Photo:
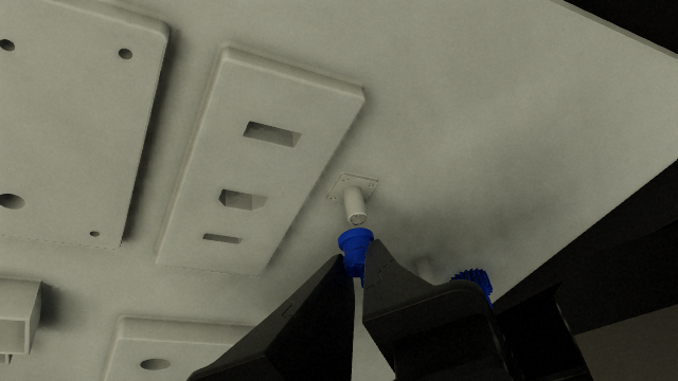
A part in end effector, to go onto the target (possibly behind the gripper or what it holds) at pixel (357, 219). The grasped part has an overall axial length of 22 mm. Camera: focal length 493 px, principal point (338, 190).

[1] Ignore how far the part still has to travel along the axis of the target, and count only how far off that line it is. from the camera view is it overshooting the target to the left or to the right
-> to the left

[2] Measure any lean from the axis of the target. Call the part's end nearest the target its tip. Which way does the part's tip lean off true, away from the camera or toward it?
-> Toward

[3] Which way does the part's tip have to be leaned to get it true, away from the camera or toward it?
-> Away

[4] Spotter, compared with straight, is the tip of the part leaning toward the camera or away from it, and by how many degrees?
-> Toward the camera, 5°
